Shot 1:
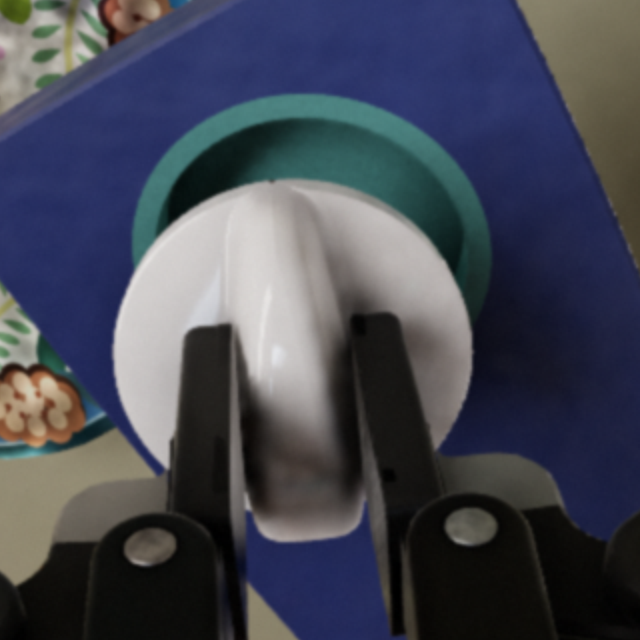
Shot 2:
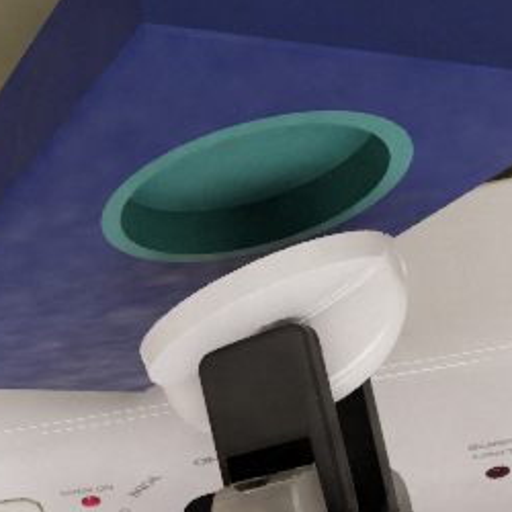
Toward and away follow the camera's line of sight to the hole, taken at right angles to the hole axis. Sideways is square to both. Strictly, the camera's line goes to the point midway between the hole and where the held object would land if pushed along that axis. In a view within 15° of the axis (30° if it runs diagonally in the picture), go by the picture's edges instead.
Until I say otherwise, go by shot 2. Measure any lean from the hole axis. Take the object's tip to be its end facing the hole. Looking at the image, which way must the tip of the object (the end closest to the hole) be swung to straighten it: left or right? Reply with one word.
right
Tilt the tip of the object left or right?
Right
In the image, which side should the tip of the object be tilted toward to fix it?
Right
